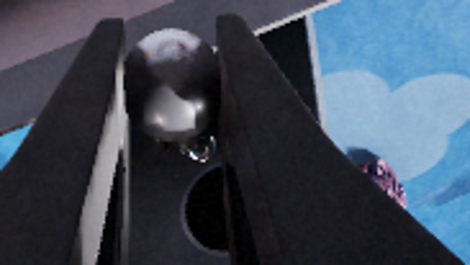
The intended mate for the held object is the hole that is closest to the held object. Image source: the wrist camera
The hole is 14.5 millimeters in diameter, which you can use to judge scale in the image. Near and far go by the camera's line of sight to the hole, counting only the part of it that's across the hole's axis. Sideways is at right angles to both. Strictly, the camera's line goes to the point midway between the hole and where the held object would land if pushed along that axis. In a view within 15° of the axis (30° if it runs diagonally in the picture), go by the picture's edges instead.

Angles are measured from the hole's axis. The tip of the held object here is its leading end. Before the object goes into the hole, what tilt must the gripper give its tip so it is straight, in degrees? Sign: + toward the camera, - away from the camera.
-3°
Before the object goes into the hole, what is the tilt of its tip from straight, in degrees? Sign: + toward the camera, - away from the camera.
+3°
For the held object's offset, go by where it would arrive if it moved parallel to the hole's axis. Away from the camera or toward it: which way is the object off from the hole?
toward
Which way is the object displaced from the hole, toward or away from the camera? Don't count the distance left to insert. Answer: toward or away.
toward
